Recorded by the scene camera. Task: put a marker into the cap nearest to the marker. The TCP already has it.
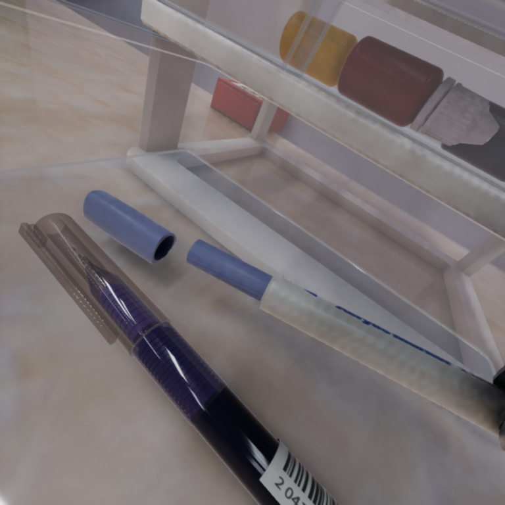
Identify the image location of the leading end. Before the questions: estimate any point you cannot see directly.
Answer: (194, 251)
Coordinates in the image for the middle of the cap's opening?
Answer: (164, 247)
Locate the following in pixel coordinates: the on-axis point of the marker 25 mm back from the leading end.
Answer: (260, 285)
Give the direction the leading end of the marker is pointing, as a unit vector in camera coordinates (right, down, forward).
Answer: [-0.88, -0.44, 0.15]
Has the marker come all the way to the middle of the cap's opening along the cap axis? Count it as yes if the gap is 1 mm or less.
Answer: no
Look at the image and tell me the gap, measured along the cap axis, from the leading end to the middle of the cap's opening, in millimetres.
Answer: 9.7
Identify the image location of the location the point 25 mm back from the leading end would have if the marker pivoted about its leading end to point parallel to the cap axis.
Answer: (257, 291)
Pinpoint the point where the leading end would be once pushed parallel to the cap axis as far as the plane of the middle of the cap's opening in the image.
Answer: (170, 236)
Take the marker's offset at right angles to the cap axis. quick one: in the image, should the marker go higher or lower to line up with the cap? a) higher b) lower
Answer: b
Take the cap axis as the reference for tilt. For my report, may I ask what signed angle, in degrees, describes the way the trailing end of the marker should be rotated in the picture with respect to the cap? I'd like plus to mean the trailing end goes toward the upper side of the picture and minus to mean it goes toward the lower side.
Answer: -5°
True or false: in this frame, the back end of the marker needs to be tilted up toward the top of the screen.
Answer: False
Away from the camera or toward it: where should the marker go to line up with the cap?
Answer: Away from it
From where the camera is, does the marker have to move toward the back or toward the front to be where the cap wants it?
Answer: back
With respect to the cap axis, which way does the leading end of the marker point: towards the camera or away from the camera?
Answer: away
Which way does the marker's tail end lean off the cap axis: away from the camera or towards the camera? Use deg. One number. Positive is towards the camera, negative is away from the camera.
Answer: 4
